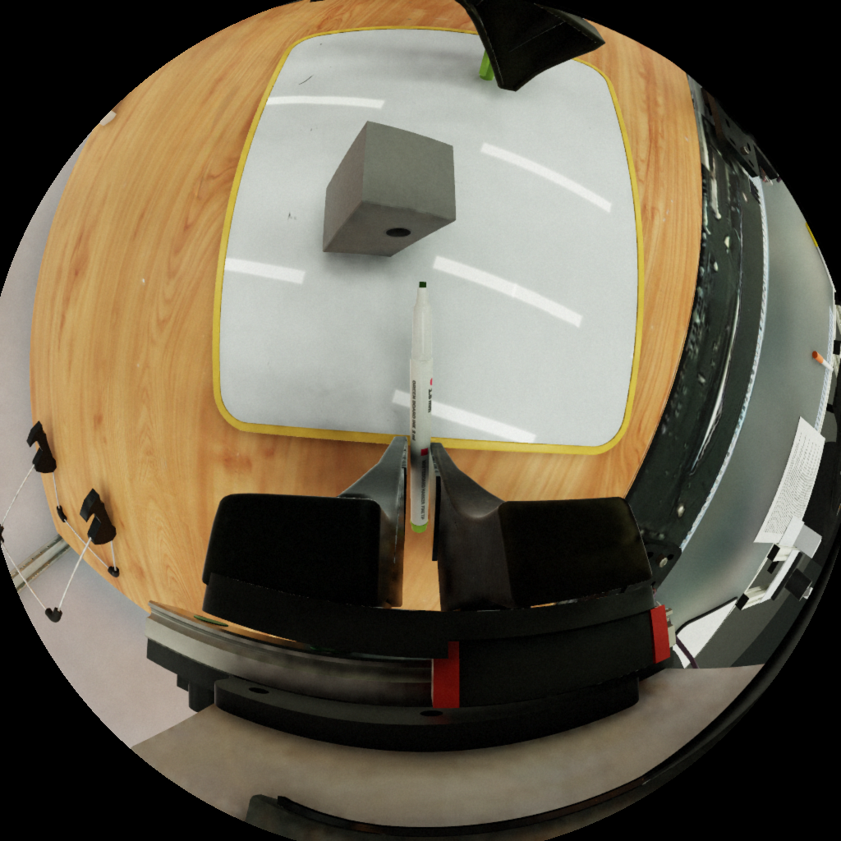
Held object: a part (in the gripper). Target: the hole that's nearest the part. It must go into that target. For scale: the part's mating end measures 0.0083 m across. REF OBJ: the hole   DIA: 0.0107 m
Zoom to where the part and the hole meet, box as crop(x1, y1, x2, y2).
crop(360, 220, 520, 380)
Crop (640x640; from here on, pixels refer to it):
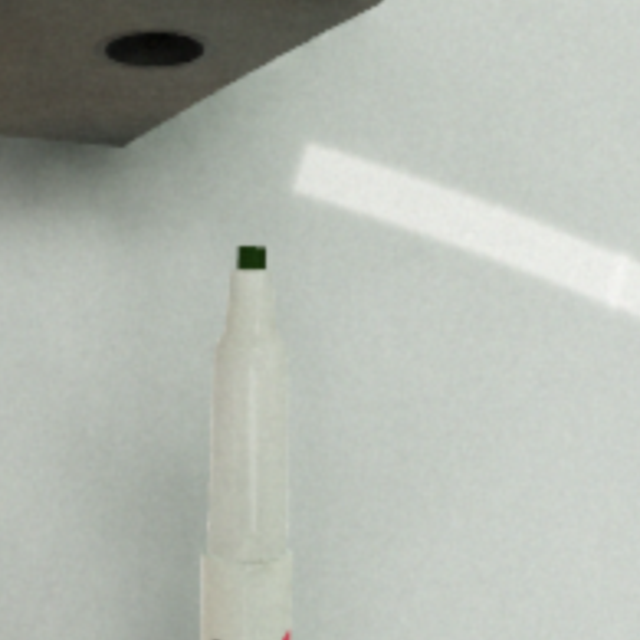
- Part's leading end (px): [251, 246]
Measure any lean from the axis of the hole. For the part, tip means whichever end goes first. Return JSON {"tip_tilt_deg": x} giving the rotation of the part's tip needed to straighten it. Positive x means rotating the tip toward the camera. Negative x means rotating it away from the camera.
{"tip_tilt_deg": -11}
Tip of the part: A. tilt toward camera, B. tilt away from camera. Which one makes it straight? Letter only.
B
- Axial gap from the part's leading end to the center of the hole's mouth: 24 mm
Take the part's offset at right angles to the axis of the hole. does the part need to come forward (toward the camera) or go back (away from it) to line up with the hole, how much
back, 5 mm
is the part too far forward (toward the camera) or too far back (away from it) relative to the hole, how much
too far forward, 5 mm
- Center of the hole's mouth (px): [154, 50]
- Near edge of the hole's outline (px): [152, 32]
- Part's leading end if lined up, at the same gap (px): [154, 256]
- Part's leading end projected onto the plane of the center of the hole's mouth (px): [250, 33]
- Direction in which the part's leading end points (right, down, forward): [0.01, -0.91, -0.43]
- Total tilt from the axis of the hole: 11 deg
